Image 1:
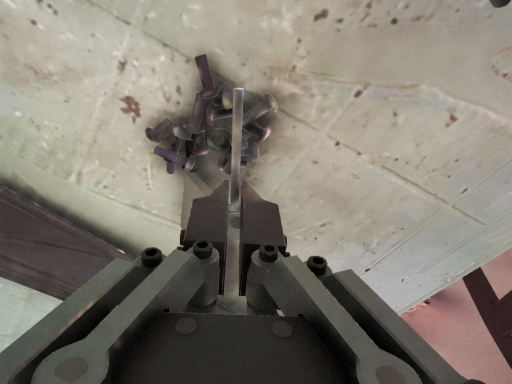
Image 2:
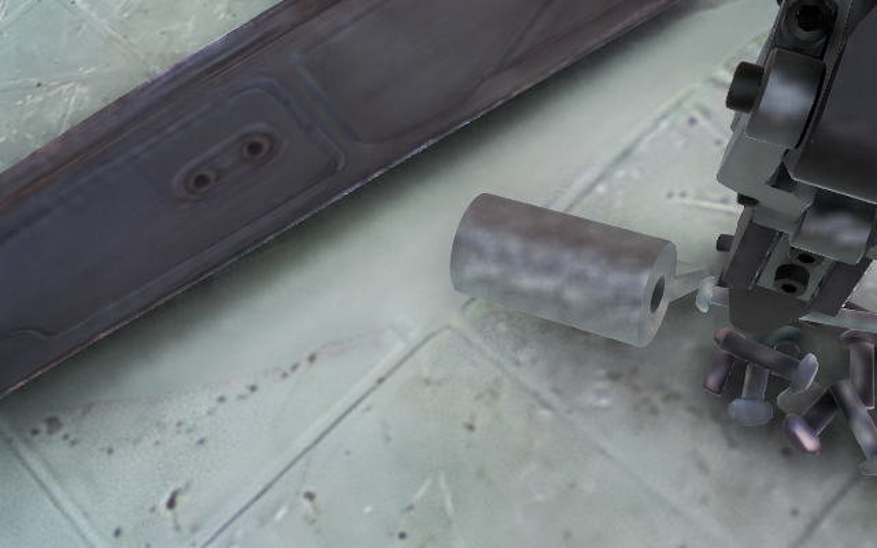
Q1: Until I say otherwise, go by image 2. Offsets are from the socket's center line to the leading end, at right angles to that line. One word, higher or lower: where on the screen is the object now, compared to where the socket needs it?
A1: higher

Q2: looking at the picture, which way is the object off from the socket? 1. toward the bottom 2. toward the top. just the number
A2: 2

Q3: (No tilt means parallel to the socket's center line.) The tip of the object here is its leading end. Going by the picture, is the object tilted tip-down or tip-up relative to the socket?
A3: tip-down

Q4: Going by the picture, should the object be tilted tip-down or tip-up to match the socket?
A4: tip-up

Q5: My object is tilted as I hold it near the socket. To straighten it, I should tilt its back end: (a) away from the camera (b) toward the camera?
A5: b

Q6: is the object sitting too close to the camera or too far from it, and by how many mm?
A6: too far from the camera, 1.2 mm
